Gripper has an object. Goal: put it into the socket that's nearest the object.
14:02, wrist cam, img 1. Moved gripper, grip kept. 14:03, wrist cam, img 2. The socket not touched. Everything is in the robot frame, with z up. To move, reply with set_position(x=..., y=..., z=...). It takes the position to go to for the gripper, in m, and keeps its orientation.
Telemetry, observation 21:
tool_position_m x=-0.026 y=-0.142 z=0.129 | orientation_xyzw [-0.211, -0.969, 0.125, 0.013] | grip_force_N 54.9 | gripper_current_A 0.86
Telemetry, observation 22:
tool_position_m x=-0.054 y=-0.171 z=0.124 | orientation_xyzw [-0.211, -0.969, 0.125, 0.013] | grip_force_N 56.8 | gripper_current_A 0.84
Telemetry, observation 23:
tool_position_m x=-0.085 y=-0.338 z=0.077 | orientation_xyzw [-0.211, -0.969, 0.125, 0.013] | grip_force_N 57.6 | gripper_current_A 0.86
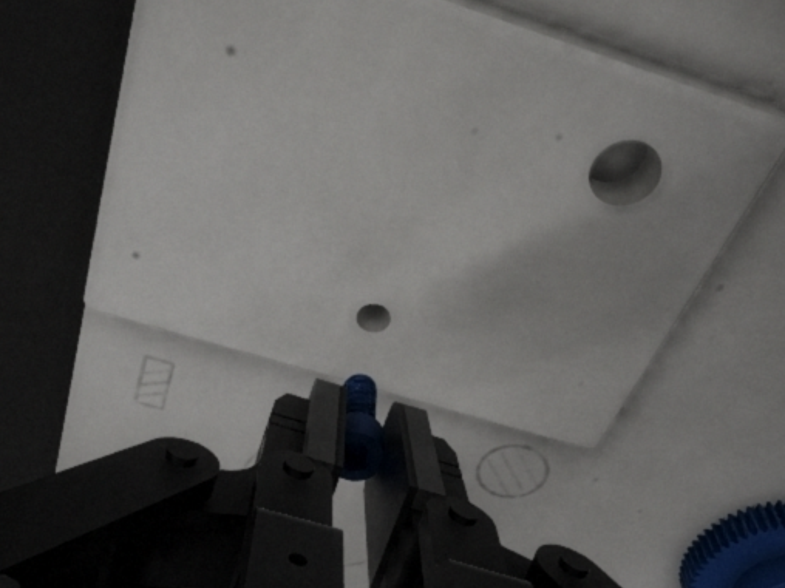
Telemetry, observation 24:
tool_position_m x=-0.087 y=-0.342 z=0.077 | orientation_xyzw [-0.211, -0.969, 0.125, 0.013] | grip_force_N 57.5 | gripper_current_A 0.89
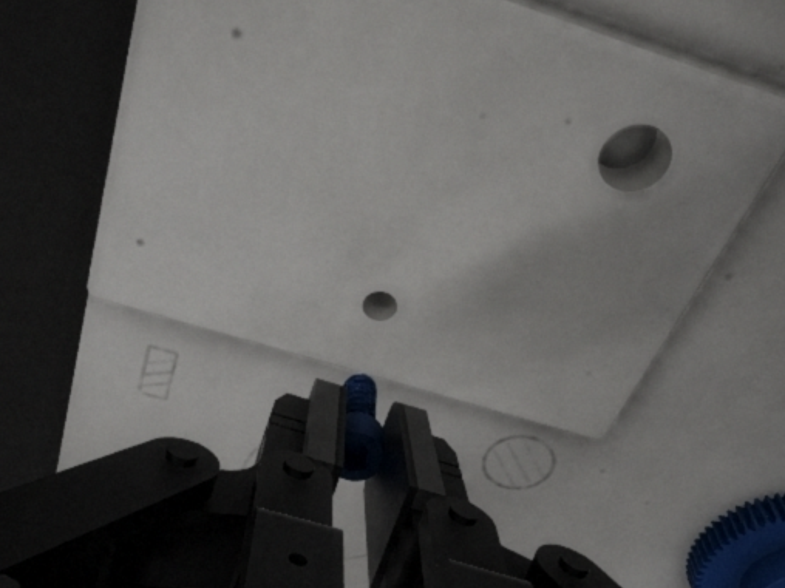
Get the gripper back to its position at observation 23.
set_position(x=-0.085, y=-0.338, z=0.077)
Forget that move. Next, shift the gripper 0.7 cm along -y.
set_position(x=-0.087, y=-0.349, z=0.077)
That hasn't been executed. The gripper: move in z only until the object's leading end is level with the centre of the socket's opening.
set_position(x=-0.087, y=-0.342, z=0.046)
